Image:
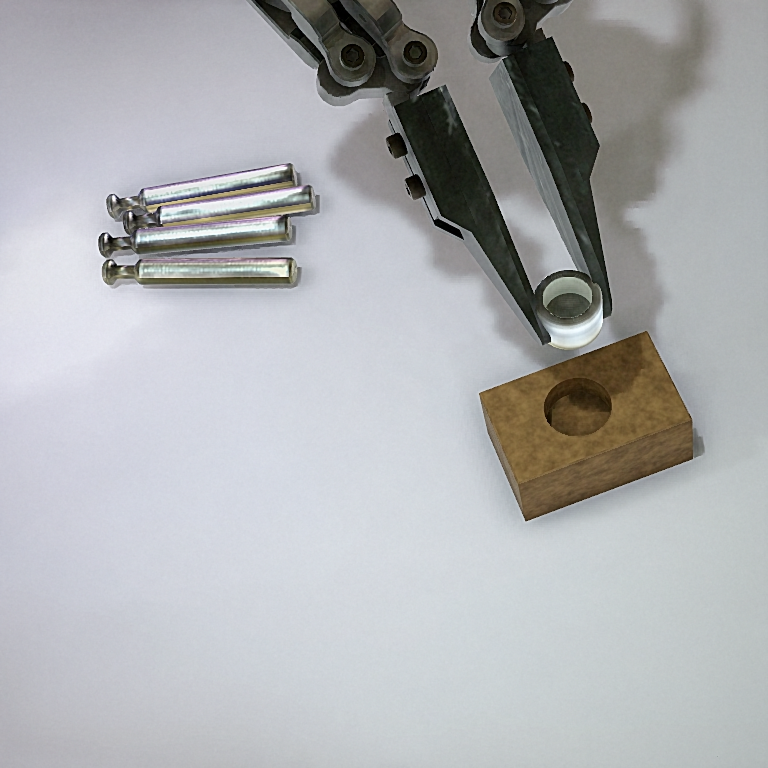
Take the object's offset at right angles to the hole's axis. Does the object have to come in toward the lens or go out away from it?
in
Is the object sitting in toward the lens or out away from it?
out
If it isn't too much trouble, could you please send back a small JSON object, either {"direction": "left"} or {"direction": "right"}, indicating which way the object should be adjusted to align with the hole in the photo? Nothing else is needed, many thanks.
{"direction": "left"}
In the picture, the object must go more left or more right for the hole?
More left
